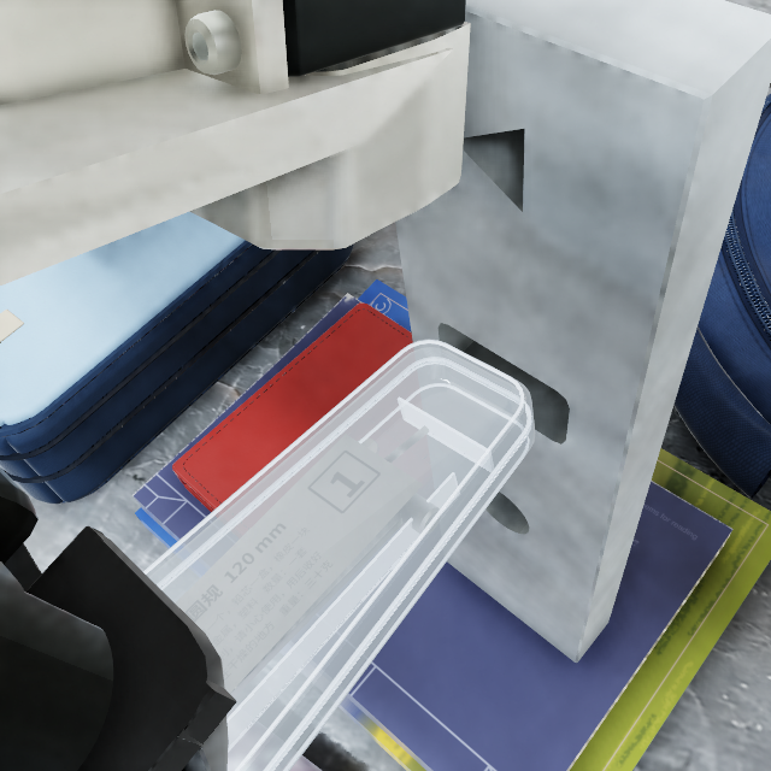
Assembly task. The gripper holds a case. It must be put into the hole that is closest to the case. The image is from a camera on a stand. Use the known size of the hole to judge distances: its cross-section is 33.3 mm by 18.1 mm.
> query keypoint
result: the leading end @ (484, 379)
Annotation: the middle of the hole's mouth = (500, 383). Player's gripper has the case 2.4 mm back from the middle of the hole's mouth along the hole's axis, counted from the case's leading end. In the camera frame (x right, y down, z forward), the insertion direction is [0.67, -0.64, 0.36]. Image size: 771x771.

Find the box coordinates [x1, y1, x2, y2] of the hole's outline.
[436, 317, 570, 448]

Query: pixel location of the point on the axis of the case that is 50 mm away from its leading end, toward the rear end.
(315, 556)

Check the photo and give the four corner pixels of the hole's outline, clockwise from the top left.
(436, 317), (570, 399), (565, 448), (442, 369)

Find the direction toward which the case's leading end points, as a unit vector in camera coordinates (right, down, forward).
[0.66, -0.65, 0.37]

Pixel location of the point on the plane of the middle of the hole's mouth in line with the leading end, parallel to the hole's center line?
(492, 371)

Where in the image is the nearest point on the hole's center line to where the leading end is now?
(493, 390)

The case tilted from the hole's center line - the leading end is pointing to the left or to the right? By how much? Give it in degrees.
Left, 1 deg

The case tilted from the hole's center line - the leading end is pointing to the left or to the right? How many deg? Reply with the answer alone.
Left, 1 deg

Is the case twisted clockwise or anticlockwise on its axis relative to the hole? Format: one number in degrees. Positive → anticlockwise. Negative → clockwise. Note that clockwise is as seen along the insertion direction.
7

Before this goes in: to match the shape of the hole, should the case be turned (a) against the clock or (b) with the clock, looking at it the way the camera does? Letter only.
b

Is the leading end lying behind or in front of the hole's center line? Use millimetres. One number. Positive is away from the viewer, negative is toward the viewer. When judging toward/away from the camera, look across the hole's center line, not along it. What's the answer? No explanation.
-1.0

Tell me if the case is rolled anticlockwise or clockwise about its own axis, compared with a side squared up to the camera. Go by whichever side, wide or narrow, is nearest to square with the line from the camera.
Anticlockwise
